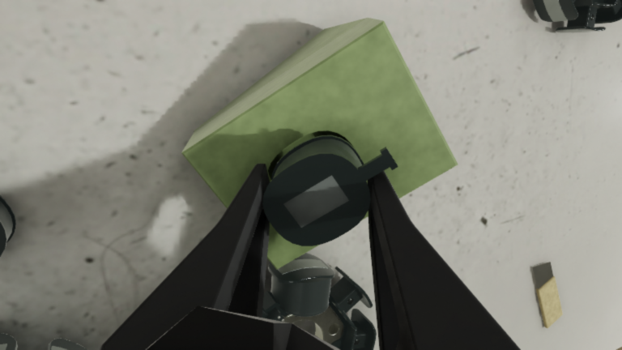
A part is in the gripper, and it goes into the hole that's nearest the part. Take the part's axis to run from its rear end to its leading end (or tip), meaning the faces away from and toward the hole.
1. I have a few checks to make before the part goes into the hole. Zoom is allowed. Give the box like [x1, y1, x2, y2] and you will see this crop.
[230, 60, 420, 250]
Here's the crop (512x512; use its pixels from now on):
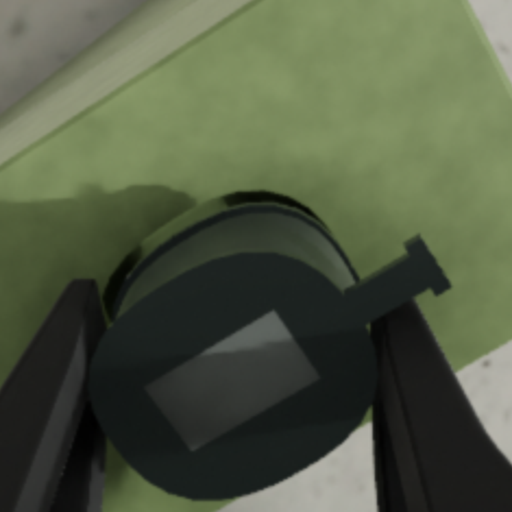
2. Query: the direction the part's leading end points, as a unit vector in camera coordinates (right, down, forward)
[0.06, -0.36, 0.93]
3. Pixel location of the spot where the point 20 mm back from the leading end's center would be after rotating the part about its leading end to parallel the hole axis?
(254, 384)
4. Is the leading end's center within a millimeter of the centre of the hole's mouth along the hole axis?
no
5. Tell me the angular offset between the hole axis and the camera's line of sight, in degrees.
23.3°
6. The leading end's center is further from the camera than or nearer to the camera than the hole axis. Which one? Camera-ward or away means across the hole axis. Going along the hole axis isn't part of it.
nearer
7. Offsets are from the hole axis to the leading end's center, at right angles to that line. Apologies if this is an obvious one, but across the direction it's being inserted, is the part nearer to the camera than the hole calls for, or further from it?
nearer
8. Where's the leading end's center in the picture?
(238, 317)
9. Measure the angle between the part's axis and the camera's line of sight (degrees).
21.9°
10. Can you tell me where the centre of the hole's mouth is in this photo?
(229, 310)
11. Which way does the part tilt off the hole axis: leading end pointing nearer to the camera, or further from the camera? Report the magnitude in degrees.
further, 3.0°
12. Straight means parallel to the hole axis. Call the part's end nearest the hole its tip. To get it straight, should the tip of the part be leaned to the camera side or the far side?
Lean it 3.0° to the camera side.
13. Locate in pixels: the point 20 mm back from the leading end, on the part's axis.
(231, 381)
